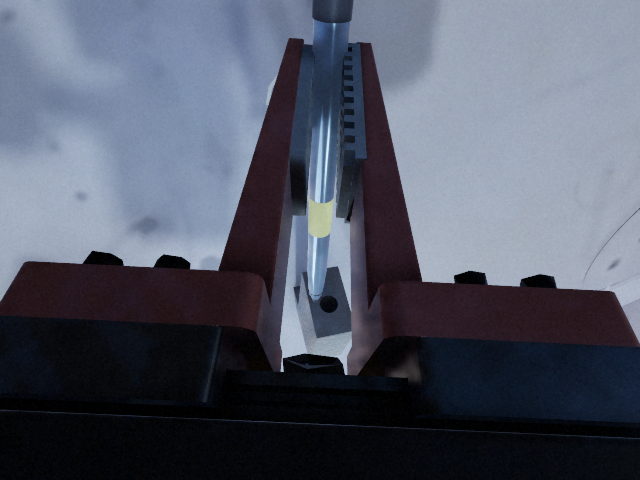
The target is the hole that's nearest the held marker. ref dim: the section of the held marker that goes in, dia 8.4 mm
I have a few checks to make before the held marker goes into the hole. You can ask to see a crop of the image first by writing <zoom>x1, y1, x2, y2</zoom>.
<zoom>260, 250, 360, 350</zoom>
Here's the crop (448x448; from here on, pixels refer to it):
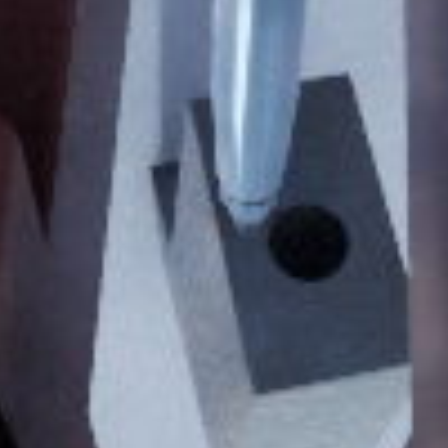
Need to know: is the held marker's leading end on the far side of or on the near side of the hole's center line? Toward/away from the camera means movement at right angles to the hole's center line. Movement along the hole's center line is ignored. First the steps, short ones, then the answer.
Leading end at (247, 227), hole at (308, 242)
Gap along the axis ≈ 10.7 mm
Pushed straight in, it lands at (240, 260)
Its miss has a component of 36.4 px to the near side
Scale that way ≈ 7.99 px/mm
Offset = 36.4 / 7.99 = 4.6 mm
Answer: near side
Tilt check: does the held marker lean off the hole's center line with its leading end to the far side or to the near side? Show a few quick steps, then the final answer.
Leading end at (247, 227)
30 mm back along its center line: (257, 61)
If it were straight, that would be at (273, 113)
The difference has a component of 47.8 px to the far side
At about 9.35 px/mm, that's 47.8 / 9.35 = 5.1 mm
Its rear end leans asin(5.1 / 30) = 10° that way, so its leading end points to the near side
Answer: near side
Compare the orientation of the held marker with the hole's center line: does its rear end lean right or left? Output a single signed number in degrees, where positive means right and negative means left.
-6
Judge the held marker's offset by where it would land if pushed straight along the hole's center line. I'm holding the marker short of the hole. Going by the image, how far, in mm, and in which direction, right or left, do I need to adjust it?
7.2 mm, right
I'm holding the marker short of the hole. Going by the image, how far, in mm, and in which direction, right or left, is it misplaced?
7.2 mm, left
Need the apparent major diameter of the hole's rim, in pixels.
82
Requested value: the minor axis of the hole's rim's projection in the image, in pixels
76
